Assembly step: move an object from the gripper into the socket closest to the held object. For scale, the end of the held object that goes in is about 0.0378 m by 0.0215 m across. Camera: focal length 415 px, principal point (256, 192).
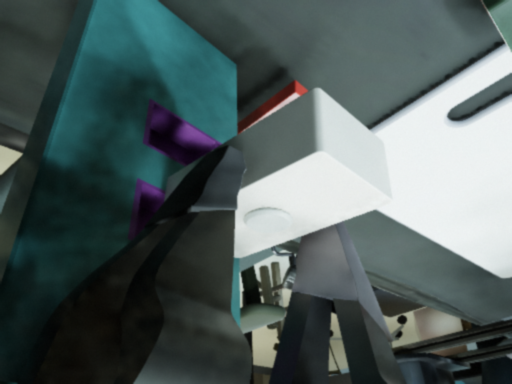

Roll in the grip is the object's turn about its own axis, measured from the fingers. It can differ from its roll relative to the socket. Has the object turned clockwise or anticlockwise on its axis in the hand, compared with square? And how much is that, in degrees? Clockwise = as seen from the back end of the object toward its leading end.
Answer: anticlockwise, 7°
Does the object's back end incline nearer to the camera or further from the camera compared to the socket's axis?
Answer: nearer
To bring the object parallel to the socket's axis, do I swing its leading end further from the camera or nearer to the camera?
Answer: nearer
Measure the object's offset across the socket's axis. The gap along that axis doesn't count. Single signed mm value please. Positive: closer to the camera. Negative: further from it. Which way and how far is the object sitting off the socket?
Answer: -8.4
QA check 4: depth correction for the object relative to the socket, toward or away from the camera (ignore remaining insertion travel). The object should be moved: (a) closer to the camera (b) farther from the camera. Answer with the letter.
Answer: a
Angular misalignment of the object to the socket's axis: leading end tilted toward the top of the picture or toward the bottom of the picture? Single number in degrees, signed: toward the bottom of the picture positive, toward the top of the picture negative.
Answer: -3
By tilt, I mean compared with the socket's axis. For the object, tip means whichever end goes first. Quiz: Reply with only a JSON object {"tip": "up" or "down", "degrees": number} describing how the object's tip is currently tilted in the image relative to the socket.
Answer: {"tip": "up", "degrees": 3}
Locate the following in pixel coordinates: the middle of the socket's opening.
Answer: (182, 228)
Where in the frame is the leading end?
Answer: (201, 220)
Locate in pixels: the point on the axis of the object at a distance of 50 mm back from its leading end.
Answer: (301, 174)
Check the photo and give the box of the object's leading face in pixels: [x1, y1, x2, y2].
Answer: [157, 178, 237, 259]
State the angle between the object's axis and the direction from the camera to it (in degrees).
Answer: 43°
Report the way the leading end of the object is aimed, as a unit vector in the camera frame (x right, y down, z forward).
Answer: [-0.71, 0.33, 0.62]
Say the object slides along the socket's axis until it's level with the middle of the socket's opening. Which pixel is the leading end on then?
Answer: (197, 222)
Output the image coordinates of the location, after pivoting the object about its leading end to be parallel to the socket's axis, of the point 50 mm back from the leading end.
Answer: (303, 162)
